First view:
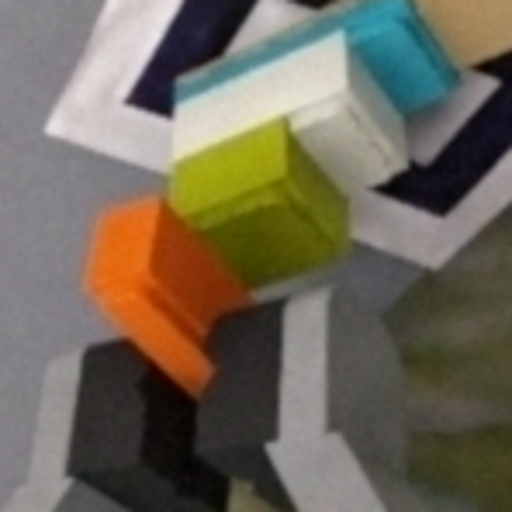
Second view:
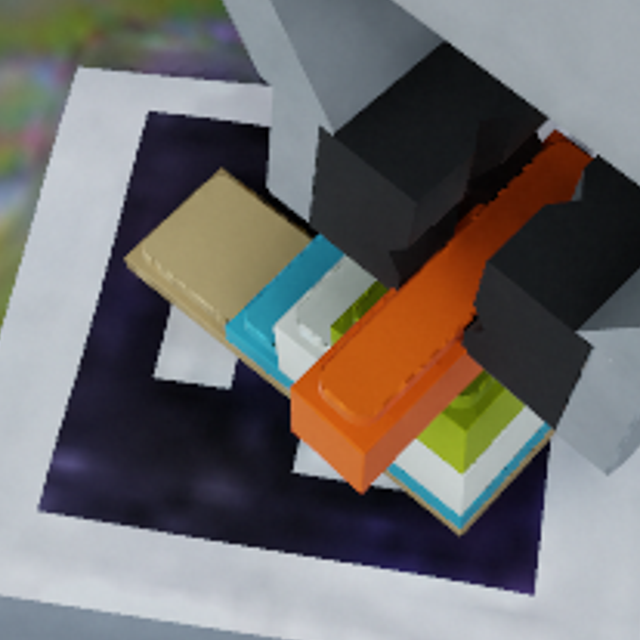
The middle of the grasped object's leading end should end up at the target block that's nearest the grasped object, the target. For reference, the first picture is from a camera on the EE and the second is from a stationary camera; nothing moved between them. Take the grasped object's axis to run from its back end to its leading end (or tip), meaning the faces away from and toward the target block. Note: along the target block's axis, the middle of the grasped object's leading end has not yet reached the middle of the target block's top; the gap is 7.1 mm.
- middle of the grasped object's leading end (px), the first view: [209, 288]
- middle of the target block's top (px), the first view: [260, 249]
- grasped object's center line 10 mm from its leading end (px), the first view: [197, 363]
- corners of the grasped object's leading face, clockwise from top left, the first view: [99, 213], [161, 194], [305, 354], [248, 366]
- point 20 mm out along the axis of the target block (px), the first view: [259, 397]
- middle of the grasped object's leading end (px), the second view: [455, 331]
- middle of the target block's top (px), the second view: [453, 308]
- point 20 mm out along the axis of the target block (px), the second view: [459, 187]
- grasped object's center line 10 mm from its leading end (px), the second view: [464, 280]
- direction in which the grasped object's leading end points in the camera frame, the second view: [0.06, 0.50, 0.86]
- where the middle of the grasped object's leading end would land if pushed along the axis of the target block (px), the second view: [453, 369]
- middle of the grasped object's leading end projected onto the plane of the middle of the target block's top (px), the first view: [211, 238]
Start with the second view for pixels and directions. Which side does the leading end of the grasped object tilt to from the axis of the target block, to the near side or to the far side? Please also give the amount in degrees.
4° to the far side
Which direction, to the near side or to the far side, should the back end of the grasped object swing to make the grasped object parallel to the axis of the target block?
far side
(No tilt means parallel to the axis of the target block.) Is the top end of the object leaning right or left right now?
Right
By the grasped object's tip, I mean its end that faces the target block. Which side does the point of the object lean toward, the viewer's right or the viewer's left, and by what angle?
The viewer's left, 3°
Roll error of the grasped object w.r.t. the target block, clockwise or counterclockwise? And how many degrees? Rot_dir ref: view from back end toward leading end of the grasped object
2° clockwise
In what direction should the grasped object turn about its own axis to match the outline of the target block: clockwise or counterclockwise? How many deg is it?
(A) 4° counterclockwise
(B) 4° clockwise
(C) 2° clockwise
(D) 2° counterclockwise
D
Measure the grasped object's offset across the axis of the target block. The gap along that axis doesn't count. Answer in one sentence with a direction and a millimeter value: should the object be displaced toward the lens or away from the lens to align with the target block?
It should be displaced 6 mm away from the lens.
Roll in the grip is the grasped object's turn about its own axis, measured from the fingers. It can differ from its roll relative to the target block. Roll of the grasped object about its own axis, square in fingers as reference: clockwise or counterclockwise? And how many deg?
0°
